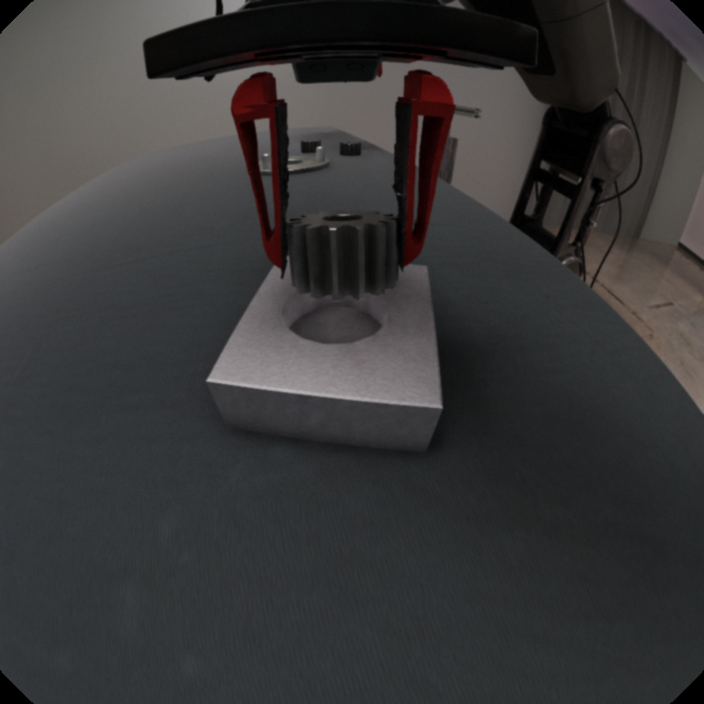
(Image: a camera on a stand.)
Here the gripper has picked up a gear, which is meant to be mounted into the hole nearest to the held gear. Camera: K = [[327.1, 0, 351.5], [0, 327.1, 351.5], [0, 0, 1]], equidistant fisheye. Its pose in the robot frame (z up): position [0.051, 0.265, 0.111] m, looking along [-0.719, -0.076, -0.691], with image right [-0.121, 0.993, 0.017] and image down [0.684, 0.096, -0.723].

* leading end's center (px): (345, 280)
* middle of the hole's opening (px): (335, 308)
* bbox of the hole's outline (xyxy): [282, 280, 388, 343]
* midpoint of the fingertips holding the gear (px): (344, 258)
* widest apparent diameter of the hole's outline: 106 px
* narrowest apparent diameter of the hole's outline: 63 px
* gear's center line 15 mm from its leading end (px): (343, 244)
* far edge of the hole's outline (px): (335, 280)
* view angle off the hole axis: 54°
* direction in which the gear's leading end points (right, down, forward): [0.03, 0.84, 0.54]
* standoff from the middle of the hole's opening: 12.9 mm
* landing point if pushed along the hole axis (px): (344, 306)
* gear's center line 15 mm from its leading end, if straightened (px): (345, 246)
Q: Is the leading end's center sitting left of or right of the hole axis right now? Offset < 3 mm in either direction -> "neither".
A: right
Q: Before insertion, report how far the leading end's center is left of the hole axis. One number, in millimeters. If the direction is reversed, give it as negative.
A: -4.0
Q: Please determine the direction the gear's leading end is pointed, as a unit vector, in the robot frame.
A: [0.18, 0.06, -0.98]
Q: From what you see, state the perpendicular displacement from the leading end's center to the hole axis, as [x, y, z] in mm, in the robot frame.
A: [1.7, -3.8, 0.0]
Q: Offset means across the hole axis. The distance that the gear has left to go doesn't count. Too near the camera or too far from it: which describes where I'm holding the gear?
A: Too far from it.
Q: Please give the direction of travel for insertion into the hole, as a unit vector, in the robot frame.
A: [0.00, 0.00, -1.00]
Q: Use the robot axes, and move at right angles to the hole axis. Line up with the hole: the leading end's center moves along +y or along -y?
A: -y
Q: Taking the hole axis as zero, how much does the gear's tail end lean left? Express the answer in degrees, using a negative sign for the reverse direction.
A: 2
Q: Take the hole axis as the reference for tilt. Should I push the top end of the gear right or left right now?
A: Right
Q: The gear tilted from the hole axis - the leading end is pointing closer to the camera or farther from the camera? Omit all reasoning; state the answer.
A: closer
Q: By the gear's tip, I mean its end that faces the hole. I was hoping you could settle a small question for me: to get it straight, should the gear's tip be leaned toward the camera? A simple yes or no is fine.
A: No
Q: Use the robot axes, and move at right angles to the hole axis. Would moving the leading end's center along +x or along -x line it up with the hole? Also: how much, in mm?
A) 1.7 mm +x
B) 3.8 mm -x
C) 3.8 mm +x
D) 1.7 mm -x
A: A
